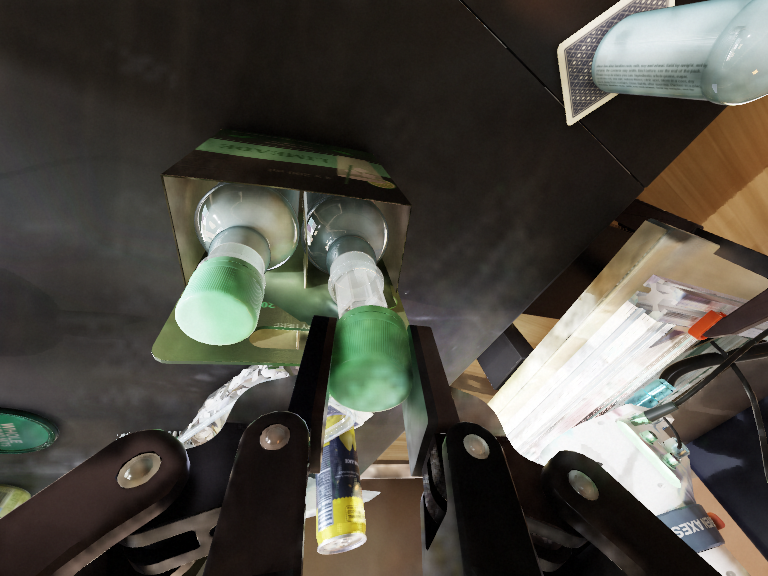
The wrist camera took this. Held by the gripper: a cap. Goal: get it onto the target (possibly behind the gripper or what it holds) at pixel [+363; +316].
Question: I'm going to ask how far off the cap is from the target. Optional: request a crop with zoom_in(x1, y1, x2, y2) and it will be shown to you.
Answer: zoom_in(260, 240, 470, 450)
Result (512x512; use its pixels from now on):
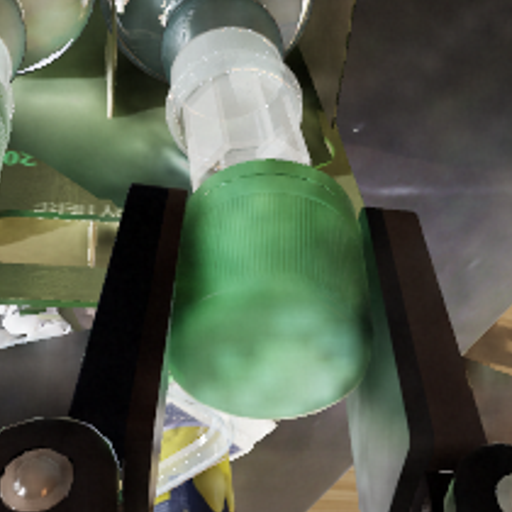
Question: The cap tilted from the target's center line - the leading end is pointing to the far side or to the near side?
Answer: Far side
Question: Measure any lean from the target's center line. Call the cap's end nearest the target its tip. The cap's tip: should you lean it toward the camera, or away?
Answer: toward
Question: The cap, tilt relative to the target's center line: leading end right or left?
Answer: Right
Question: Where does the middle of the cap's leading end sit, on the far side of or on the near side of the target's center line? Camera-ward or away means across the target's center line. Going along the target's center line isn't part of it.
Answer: Near side
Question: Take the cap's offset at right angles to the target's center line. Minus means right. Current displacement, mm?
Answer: -1.2 mm
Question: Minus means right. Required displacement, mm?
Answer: 1.2 mm
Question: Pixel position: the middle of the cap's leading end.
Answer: (270, 227)
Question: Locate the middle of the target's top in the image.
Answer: (252, 186)
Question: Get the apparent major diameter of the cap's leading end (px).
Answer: 174
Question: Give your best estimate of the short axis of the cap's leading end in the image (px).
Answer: 131
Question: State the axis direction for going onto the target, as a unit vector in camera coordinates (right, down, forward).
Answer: [-0.20, -0.59, 0.78]
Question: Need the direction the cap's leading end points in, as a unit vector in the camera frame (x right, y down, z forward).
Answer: [-0.03, -0.54, 0.84]
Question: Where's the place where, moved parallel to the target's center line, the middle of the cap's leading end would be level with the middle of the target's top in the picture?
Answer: (255, 162)
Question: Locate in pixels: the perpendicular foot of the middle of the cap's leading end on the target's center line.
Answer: (267, 251)
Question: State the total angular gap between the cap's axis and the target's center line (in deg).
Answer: 11
